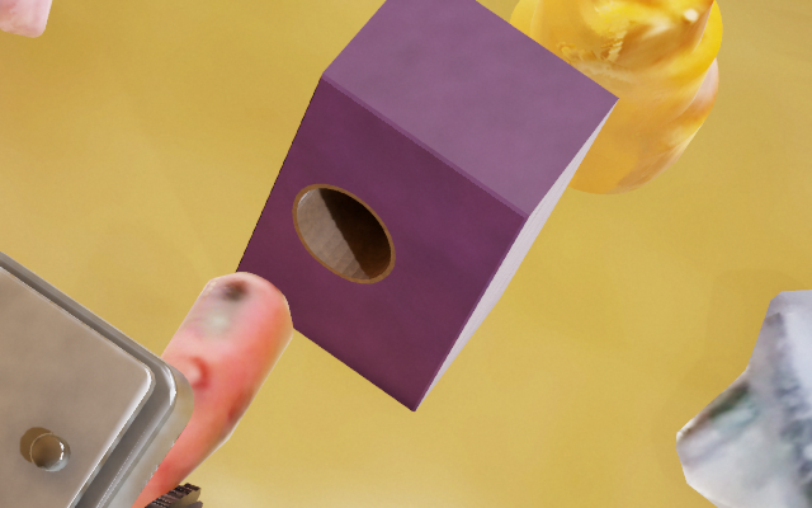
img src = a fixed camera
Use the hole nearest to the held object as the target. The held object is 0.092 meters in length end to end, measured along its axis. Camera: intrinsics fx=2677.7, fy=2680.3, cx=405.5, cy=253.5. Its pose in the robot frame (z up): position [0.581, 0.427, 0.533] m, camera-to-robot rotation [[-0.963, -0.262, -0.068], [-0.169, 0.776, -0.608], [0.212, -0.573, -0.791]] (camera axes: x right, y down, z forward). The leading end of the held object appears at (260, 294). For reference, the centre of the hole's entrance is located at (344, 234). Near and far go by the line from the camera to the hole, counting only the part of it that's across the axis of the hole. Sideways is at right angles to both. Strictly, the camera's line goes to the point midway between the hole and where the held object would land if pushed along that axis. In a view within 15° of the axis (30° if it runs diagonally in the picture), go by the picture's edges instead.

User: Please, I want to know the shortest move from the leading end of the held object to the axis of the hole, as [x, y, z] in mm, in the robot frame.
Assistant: [-7.9, 3.0, 11.7]
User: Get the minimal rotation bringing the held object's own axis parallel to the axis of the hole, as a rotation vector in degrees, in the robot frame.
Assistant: [7, -3, -4]
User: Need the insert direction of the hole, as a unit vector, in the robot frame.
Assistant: [-0.36, -0.93, 0.00]
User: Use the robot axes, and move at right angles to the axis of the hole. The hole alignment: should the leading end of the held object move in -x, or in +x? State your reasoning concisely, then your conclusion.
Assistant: Move right ≈ 5.7 mm, along [-0.91, 0.35, -0.22]
Move away from the camera ≈ -13.3 mm, along [0.21, -0.08, -0.97]
x: 5.7 × -0.91 + -13.3 × 0.21 = -8.0 mm
Answer: -x
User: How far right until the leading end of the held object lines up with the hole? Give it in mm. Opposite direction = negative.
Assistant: 5.7
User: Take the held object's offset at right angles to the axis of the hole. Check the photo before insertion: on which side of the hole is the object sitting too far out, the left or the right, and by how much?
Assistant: The left, 5.7 mm
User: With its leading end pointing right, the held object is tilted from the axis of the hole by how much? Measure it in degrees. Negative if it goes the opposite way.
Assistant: -6
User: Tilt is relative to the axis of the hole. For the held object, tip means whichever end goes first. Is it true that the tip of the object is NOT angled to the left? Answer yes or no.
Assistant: no
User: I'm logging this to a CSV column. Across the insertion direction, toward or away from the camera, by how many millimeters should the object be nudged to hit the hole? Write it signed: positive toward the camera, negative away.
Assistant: 13.3
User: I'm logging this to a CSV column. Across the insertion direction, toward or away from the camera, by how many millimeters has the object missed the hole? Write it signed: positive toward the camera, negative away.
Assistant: -13.3
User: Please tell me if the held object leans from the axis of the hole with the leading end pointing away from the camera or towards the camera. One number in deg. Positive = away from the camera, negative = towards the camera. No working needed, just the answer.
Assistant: -7
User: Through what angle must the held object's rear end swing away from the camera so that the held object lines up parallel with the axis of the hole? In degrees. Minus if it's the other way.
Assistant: -7
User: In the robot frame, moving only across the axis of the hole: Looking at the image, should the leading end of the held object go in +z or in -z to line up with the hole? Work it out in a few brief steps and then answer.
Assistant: Move right ≈ 5.7 mm, along [-0.91, 0.35, -0.22]
Move away from the camera ≈ -13.3 mm, along [0.21, -0.08, -0.97]
z: 5.7 × -0.22 + -13.3 × -0.97 = 11.6 mm
Answer: +z
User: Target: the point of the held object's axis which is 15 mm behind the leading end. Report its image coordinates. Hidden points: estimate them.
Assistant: (225, 347)
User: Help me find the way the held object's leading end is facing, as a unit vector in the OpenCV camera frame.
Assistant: [0.46, -0.74, 0.49]
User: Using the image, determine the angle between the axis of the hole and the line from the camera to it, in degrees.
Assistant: 54°
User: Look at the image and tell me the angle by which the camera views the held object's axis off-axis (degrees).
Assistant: 63°
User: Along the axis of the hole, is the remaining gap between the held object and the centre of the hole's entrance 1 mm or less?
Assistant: no
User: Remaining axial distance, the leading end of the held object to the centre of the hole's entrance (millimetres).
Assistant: 17.1 mm
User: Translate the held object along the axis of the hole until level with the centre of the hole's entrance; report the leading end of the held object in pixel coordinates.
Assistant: (301, 245)
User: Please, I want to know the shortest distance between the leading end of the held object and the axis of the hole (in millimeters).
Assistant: 14.4 mm
